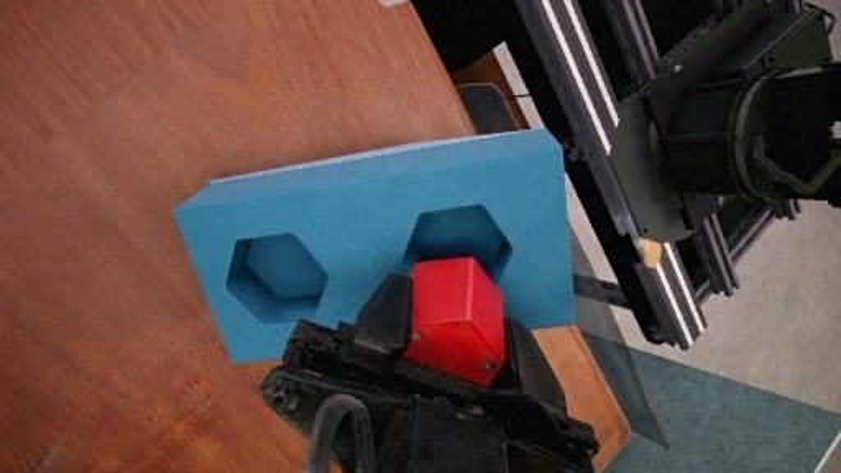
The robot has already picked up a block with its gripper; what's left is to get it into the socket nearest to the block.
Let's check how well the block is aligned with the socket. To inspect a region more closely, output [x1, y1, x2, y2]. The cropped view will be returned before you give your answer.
[320, 130, 590, 400]
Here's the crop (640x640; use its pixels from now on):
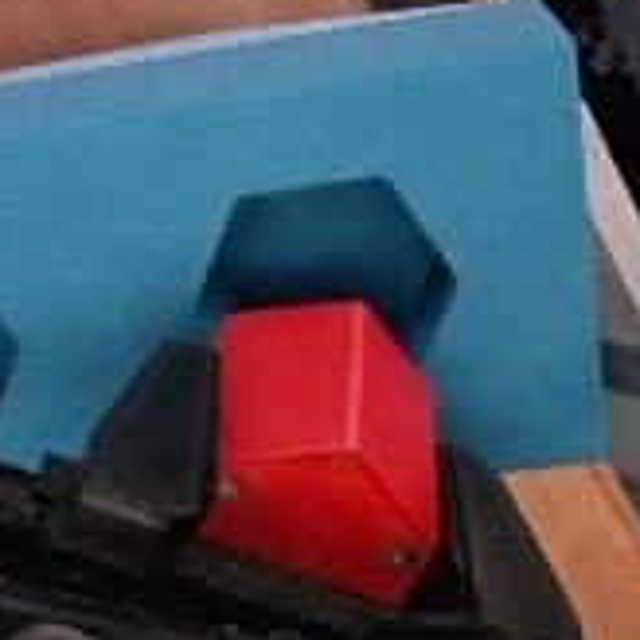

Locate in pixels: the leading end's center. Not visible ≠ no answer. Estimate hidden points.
(309, 400)

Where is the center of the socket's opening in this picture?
(326, 298)

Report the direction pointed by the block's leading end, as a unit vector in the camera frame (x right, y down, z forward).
[0.11, -0.48, 0.87]

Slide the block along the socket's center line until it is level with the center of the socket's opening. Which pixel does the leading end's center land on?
(309, 387)

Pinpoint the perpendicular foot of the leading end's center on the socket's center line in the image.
(326, 310)

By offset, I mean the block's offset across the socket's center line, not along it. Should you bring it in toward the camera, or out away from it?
In toward the camera

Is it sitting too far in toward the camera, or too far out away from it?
Too far out away from it

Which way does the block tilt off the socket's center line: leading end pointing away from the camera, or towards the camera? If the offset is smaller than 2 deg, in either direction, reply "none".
towards

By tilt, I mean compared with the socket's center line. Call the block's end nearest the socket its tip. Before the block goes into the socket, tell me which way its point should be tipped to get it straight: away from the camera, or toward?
Away
